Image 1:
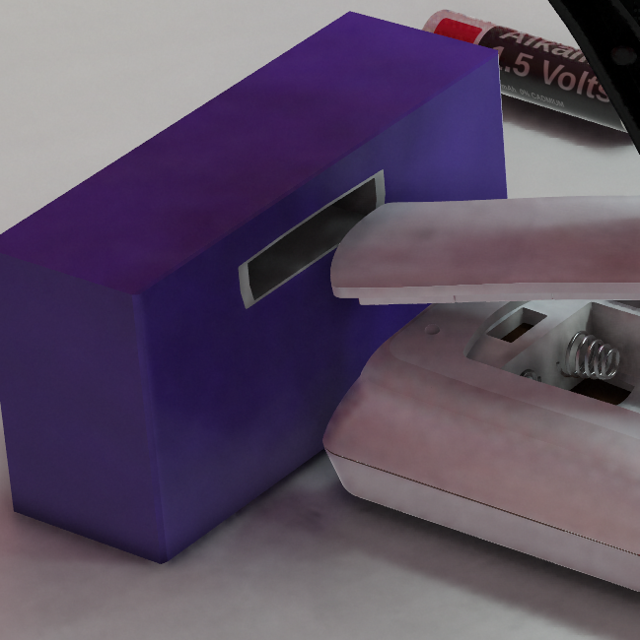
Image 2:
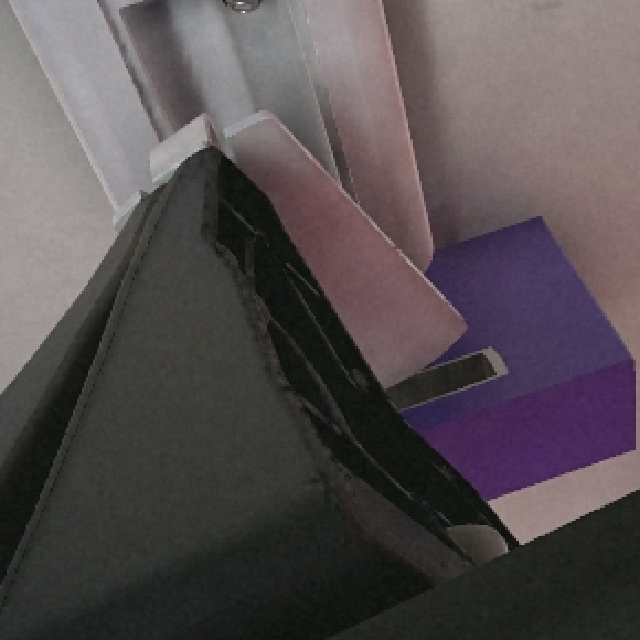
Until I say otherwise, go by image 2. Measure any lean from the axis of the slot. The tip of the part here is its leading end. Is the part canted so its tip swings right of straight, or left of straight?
Right
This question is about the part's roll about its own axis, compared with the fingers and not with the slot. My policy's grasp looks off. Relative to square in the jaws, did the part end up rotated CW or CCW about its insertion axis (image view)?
CCW
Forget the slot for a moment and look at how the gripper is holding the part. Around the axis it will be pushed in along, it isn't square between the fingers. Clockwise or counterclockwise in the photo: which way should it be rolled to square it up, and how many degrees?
clockwise, 3 degrees
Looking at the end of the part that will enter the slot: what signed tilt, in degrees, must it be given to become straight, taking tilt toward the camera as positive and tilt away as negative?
8°
